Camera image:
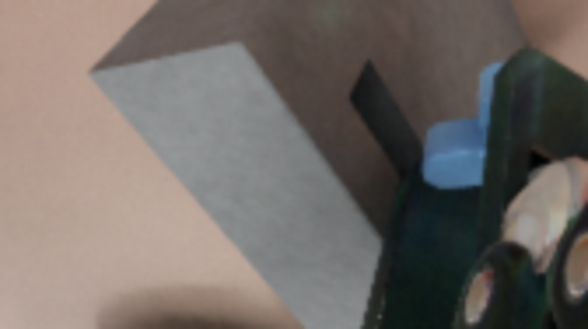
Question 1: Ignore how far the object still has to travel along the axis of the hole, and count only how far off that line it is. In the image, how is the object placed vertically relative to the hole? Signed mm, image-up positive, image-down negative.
-5 mm
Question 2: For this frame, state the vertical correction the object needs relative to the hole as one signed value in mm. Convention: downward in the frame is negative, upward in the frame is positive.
+5 mm
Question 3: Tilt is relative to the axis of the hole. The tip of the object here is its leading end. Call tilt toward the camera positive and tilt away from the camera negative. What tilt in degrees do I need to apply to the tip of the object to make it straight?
-16°
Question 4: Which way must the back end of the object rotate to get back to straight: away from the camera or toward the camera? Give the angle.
Toward the camera, 16°
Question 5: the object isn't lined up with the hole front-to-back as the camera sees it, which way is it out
forward, toward the camera
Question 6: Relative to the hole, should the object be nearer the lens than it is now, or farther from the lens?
Farther
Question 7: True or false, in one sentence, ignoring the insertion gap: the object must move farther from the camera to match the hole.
True, it must move farther from the camera.
